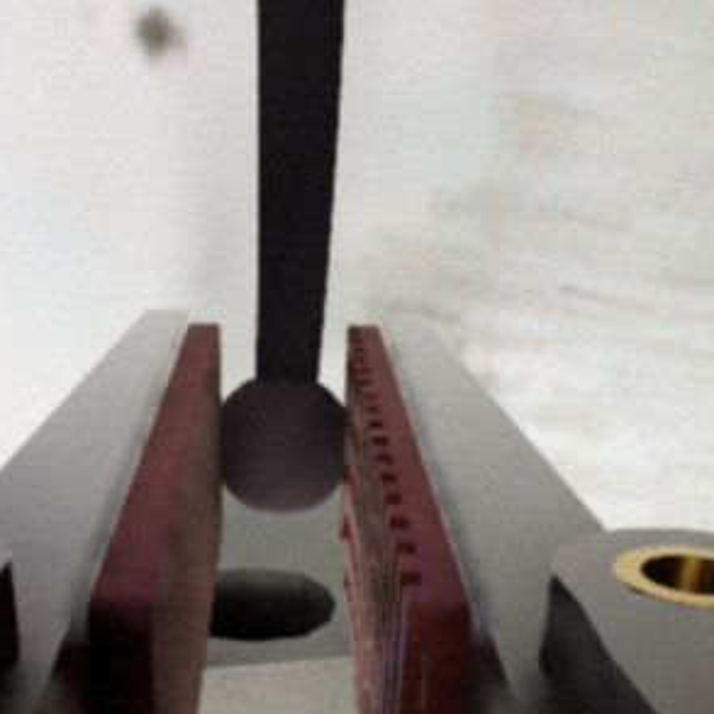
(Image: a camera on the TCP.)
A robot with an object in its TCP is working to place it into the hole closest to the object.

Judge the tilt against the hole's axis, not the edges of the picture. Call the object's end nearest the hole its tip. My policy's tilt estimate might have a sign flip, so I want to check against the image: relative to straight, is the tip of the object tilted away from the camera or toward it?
The tip is tilted toward the camera.

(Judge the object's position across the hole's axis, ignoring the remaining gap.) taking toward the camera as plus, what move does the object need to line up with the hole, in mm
-3.2 mm

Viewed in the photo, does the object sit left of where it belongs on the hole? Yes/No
No

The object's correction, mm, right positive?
-3.3 mm

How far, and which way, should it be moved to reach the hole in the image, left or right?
3.3 mm left
